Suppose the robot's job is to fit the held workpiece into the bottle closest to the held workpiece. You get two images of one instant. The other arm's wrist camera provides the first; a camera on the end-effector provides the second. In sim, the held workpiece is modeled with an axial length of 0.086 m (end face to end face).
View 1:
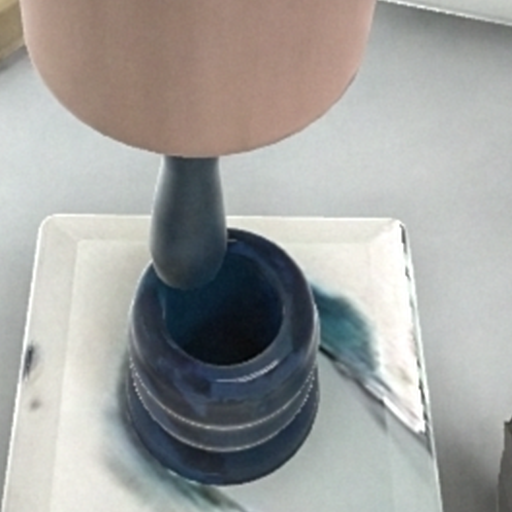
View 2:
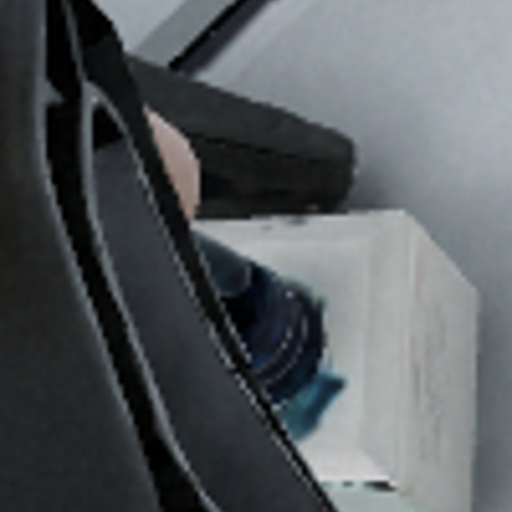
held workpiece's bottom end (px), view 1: [186, 264]
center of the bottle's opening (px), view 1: [223, 301]
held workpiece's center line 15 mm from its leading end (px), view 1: [191, 133]
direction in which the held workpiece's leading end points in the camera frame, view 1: [-0.03, 0.66, 0.75]
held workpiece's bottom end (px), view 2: [235, 279]
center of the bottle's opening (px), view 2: [219, 305]
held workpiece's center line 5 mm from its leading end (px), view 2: [214, 264]
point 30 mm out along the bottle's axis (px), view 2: [91, 198]
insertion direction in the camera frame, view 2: [0.41, 0.42, 0.81]
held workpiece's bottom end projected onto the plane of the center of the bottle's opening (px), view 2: [239, 282]
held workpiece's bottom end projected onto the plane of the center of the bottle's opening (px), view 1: [187, 273]
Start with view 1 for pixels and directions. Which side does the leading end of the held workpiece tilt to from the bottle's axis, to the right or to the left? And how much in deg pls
left, 2.0°
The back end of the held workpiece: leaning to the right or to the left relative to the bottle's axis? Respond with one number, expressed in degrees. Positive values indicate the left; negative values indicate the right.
-2.0
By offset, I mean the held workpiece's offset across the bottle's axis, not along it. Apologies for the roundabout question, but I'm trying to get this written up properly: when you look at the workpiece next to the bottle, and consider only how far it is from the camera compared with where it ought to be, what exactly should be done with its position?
Move it closer to the camera
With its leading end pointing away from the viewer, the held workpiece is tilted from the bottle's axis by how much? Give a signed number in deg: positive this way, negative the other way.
2.1
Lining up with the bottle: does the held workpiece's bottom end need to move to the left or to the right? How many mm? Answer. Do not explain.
right, 2.3 mm
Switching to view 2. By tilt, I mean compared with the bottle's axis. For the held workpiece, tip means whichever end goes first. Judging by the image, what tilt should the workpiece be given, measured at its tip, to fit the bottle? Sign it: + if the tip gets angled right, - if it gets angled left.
-2.3°
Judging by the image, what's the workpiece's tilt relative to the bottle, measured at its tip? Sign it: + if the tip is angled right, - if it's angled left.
2.3°
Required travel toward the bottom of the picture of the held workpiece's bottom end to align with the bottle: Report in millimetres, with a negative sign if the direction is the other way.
2.1
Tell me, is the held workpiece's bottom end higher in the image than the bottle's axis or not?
yes
